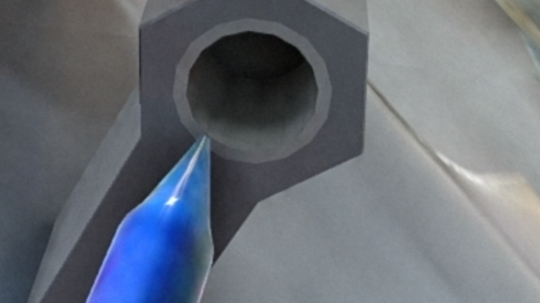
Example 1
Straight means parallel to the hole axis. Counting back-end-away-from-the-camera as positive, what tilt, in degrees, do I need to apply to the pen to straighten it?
-9 degrees
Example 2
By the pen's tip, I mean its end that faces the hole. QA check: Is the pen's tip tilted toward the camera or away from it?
The tip is tilted 9° toward the camera.
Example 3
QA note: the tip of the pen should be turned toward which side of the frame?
Left
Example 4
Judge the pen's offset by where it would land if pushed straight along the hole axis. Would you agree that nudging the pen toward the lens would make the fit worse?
No
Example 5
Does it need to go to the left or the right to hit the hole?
right
